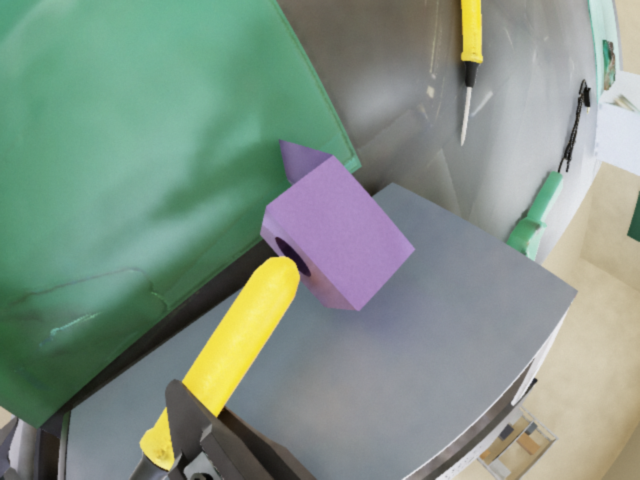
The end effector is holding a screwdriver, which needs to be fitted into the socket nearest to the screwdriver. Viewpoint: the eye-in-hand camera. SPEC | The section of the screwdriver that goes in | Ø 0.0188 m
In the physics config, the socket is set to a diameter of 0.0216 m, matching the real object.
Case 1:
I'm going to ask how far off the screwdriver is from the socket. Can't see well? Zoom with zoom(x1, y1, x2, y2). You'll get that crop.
zoom(140, 220, 350, 430)
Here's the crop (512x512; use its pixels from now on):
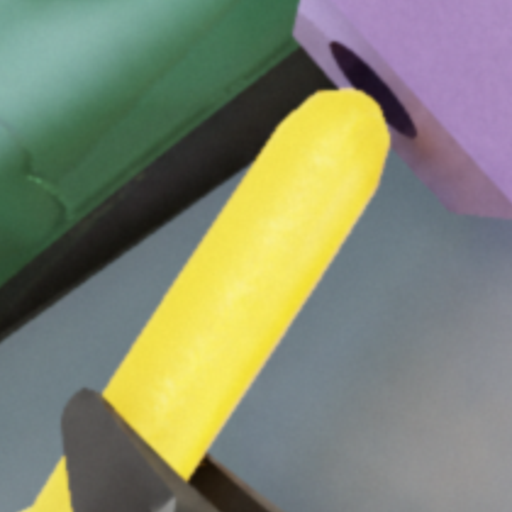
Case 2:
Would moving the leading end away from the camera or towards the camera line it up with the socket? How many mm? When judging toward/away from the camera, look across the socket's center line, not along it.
0.1 mm away
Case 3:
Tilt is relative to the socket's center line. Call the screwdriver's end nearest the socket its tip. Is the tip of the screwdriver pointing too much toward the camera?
No
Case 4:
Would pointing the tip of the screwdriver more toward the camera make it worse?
No
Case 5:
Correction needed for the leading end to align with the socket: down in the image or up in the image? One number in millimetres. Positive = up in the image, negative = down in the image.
0.5
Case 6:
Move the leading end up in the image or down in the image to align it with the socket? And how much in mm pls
0.5 mm up
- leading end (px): [364, 101]
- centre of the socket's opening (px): [372, 90]
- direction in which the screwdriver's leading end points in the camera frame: [0.49, -0.74, 0.46]
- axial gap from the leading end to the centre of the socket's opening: 2.3 mm
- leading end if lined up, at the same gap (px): [362, 99]
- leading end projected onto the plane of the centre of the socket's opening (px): [374, 92]
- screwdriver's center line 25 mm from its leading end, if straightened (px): [252, 201]
